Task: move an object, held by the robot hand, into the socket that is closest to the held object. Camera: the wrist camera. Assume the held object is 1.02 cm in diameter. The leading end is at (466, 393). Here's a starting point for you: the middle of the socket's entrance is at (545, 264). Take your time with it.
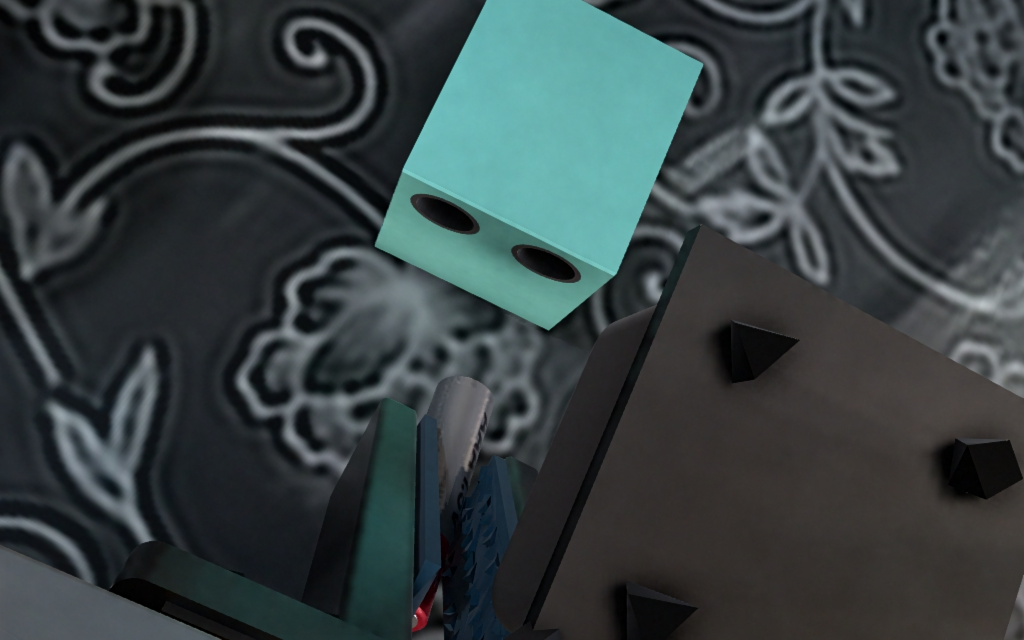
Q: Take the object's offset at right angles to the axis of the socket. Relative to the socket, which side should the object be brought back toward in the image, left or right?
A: Right
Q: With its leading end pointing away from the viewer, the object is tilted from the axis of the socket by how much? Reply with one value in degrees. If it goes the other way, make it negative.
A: +26
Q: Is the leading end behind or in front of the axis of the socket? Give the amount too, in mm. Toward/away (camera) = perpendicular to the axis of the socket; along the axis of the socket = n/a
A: 2 mm in front
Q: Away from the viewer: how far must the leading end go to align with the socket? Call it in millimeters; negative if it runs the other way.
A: +2
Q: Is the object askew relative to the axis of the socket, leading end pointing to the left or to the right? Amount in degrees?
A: 5 deg left
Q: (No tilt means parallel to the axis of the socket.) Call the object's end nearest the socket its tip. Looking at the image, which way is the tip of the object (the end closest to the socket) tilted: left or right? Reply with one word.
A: left
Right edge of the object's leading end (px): (494, 404)
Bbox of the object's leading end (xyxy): [437, 373, 495, 413]
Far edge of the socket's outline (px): (541, 273)
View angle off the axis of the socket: 70 deg
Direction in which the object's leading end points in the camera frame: [0.22, -0.69, 0.69]
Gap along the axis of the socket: 28 mm
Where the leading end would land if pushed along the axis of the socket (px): (529, 251)
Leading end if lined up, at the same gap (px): (484, 405)
